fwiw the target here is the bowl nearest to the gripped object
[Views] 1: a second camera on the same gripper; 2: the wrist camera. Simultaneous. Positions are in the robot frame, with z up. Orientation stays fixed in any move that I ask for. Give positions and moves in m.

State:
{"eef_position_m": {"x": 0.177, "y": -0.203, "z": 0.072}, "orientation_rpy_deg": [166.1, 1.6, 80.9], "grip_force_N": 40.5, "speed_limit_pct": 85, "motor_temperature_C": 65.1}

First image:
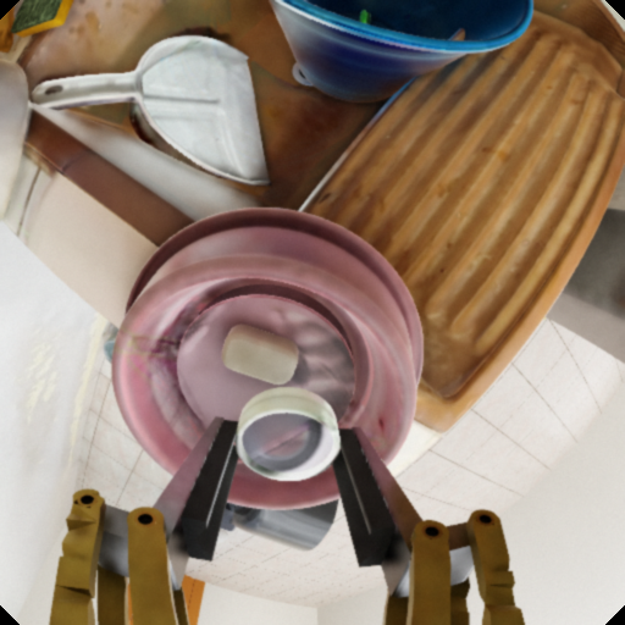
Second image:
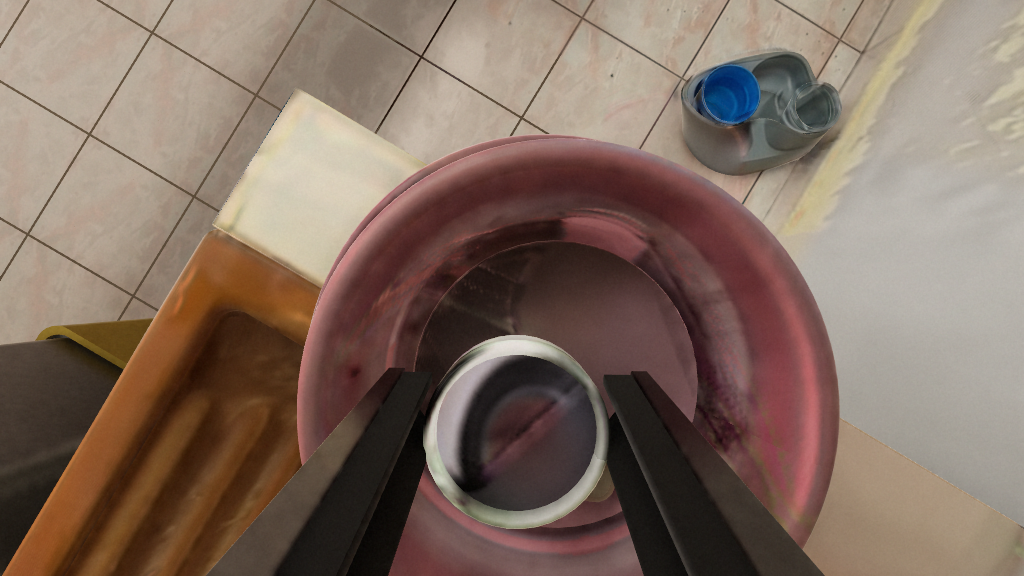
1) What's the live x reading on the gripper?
0.177 m
